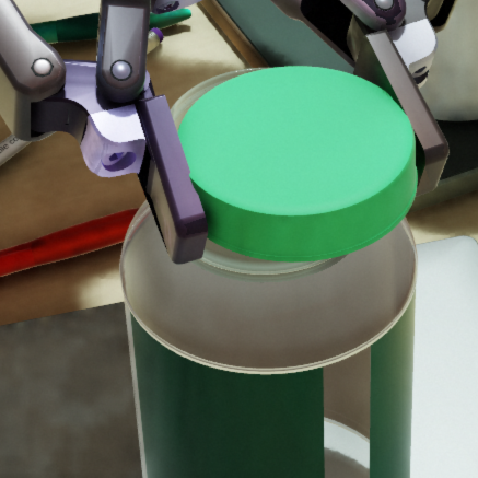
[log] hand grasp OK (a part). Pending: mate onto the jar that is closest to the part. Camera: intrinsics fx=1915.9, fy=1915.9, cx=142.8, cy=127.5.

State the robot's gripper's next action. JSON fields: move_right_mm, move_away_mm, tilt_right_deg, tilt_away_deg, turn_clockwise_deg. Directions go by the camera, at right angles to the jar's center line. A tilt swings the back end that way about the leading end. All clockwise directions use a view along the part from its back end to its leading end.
{"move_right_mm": -7.8, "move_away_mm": 26.4, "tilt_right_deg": 0, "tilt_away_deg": 0, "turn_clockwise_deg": 0}
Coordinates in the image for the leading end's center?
(295, 179)
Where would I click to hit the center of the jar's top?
(262, 127)
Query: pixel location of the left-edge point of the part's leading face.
(174, 183)
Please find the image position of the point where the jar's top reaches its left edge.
(162, 130)
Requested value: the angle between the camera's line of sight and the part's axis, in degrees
49
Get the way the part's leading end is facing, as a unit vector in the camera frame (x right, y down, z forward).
[0.07, 0.78, 0.63]
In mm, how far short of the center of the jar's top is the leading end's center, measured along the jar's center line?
5.0 mm
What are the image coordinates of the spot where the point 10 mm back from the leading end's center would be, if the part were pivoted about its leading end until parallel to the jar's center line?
(294, 148)
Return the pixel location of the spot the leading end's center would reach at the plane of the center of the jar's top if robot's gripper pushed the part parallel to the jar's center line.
(295, 194)
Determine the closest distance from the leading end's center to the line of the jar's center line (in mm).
27.5
